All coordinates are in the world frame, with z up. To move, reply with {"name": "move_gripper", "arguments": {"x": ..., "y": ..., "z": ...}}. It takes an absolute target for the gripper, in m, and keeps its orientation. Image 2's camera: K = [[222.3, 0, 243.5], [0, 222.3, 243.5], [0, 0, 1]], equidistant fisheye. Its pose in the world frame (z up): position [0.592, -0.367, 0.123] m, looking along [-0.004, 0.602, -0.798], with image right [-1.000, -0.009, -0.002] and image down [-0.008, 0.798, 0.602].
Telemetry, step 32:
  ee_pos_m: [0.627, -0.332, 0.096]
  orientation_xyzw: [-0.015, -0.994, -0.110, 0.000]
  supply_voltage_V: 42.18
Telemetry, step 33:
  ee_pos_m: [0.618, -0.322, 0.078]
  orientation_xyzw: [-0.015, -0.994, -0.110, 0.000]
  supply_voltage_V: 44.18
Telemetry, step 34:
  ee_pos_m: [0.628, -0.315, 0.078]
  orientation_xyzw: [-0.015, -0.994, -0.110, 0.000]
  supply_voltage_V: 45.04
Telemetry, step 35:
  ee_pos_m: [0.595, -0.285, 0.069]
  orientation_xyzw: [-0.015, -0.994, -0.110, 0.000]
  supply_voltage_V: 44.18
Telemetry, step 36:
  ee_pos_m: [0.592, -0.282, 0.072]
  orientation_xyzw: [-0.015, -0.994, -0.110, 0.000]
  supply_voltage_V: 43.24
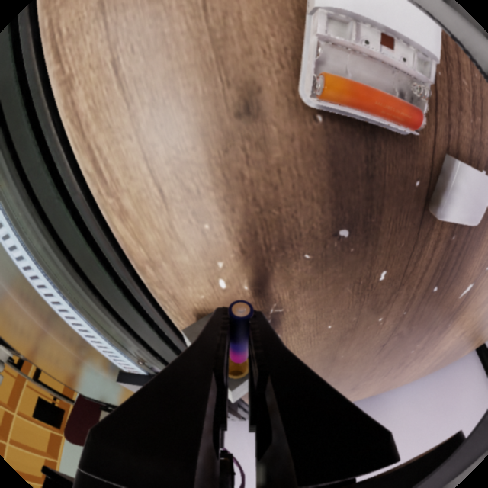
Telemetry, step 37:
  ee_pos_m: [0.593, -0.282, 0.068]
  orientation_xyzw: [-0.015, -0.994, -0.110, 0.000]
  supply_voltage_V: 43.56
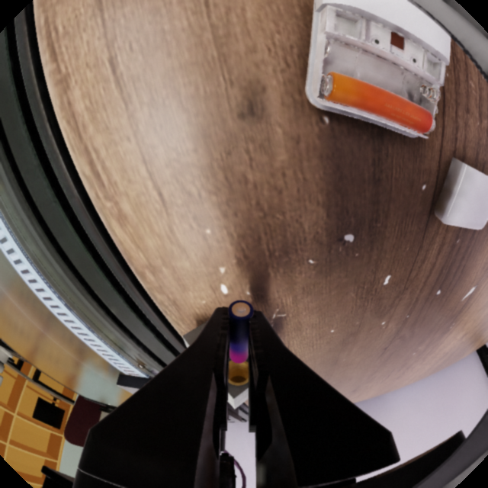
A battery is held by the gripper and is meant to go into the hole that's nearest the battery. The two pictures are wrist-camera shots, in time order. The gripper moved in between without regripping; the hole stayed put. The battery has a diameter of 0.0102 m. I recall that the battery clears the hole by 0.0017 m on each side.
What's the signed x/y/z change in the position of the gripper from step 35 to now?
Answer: [-0.002, 0.003, -0.001]
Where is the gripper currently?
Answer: [0.593, -0.282, 0.068]
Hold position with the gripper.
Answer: {"name": "move_gripper", "arguments": {"x": 0.593, "y": -0.282, "z": 0.068}}
